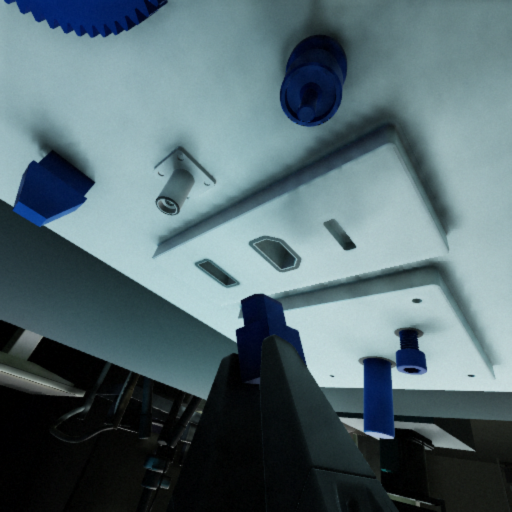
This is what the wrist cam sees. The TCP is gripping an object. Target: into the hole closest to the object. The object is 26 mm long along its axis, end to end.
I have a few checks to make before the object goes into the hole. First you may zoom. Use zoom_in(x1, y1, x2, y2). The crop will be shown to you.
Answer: zoom_in(200, 190, 350, 340)
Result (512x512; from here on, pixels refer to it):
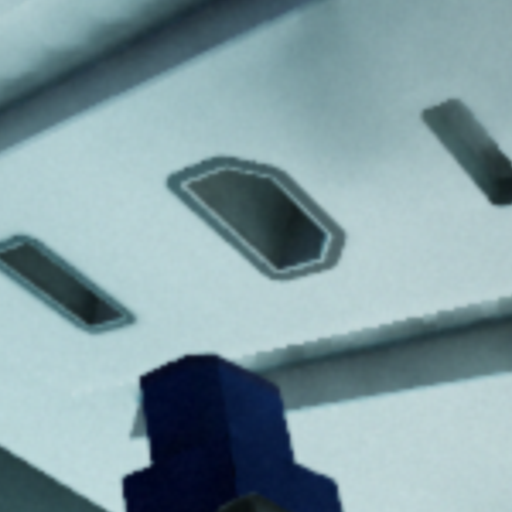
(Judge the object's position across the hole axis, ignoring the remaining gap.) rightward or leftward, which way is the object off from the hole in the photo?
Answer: leftward
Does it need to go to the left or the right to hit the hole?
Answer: right
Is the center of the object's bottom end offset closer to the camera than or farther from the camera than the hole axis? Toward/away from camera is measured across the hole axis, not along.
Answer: closer
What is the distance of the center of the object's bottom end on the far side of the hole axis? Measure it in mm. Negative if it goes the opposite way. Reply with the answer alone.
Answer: -1
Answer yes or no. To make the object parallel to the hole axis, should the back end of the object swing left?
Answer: yes
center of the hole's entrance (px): (265, 219)
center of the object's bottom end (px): (216, 384)
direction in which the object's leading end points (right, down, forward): [-0.15, -0.82, 0.55]
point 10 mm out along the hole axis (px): (249, 288)
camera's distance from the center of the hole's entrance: 11.9 cm
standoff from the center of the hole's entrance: 23 mm
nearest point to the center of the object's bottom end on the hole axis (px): (226, 393)
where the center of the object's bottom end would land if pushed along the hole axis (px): (256, 209)
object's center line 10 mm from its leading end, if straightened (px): (196, 473)
